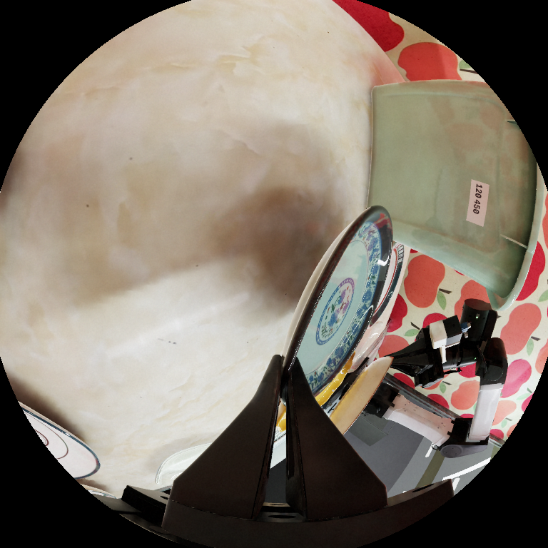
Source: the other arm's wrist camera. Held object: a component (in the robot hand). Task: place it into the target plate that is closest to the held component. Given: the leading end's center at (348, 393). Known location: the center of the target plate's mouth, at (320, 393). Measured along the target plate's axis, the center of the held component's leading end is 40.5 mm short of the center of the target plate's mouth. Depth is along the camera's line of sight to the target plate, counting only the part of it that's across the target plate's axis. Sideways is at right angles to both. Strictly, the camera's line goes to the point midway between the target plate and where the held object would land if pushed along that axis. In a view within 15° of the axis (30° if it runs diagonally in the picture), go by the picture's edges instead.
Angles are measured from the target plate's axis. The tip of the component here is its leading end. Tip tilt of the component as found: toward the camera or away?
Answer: As found, the tip is tilted 2° toward the camera.

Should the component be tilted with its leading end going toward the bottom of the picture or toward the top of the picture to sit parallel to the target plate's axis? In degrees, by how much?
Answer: Up, 3°

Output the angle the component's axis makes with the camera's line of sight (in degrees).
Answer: 85°

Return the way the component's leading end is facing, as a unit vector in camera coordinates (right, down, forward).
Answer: [-0.68, -0.33, 0.66]

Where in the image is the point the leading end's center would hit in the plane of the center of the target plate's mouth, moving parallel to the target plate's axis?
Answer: (330, 380)

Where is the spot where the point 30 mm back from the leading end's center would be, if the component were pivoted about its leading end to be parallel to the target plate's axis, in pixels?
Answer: (362, 403)
